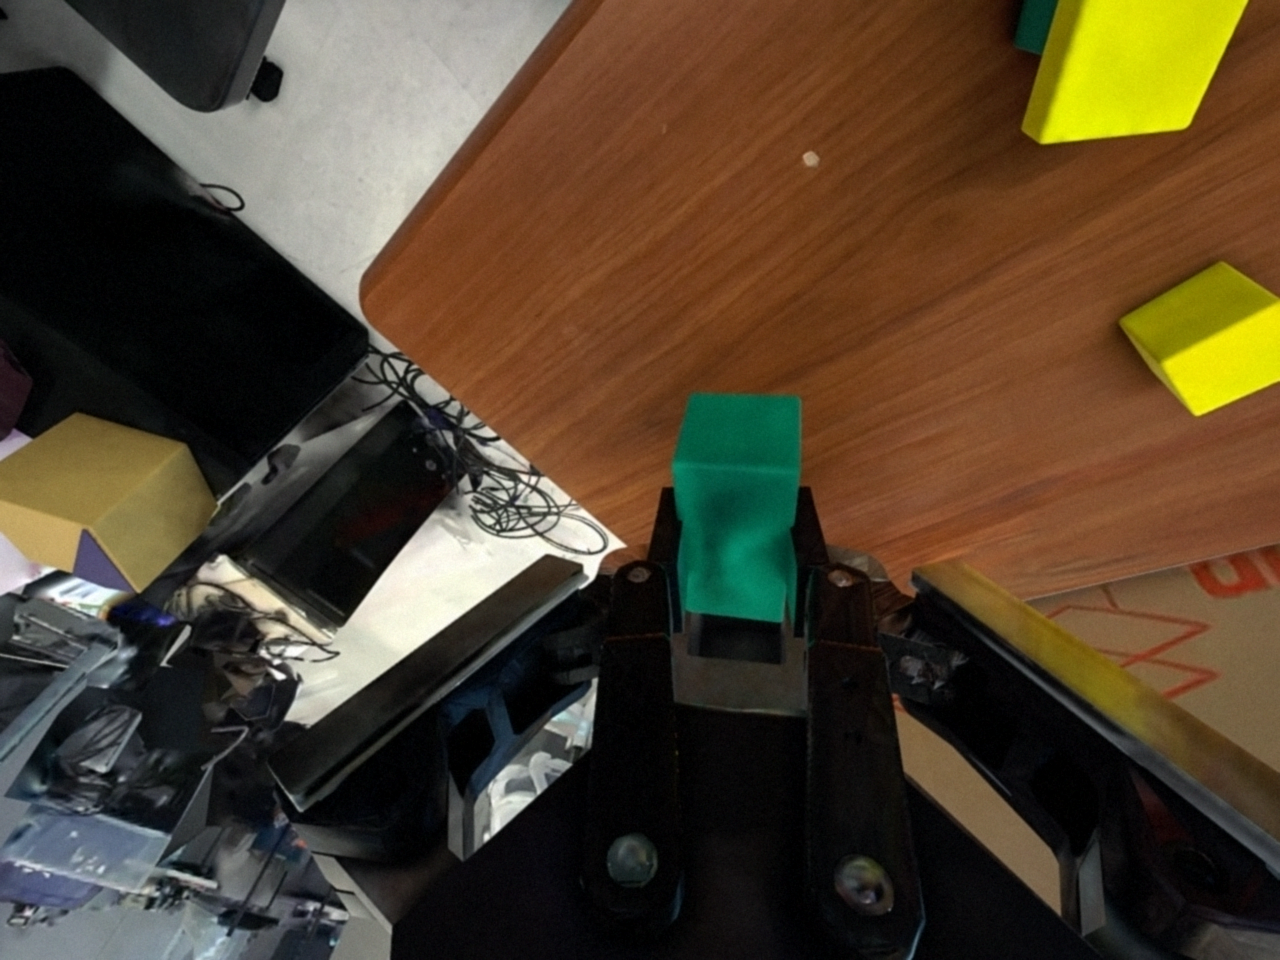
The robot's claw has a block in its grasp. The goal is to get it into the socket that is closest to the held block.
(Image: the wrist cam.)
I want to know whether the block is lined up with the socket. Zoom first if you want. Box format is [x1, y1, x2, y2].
[490, 280, 930, 720]
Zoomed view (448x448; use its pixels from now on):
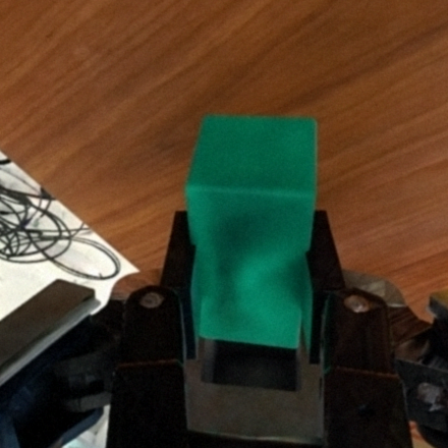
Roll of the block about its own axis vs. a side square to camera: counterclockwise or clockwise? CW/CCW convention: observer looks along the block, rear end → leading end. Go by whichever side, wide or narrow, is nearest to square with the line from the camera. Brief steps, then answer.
Across its leading end, its midline runs from (206, 298) to (299, 308)
Square to the camera, that would run from (205, 301) to (299, 305)
So it's rolled about 4° clockwise
Final answer: clockwise
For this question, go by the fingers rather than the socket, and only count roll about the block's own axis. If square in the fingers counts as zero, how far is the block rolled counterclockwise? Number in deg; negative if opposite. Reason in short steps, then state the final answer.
Across its leading end, its midline runs from (206, 298) to (299, 308)
Square in the fingers, that would run from (205, 302) to (299, 304)
So it's rolled about 6° clockwise
Final answer: -6
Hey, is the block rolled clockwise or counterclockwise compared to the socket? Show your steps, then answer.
Across its leading end, its midline runs from (206, 298) to (299, 308)
Matched to the socket, that would run from (205, 300) to (299, 307)
So it's rolled about 2° clockwise
Final answer: clockwise
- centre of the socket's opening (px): (252, 342)
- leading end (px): (251, 303)
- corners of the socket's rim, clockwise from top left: (210, 300), (299, 305), (301, 392), (199, 382)
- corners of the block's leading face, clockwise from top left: (212, 263), (300, 271), (298, 350), (198, 338)
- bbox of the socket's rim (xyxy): [199, 300, 301, 392]
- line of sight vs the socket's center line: 33°
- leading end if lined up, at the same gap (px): (251, 303)
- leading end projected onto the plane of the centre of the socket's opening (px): (252, 342)
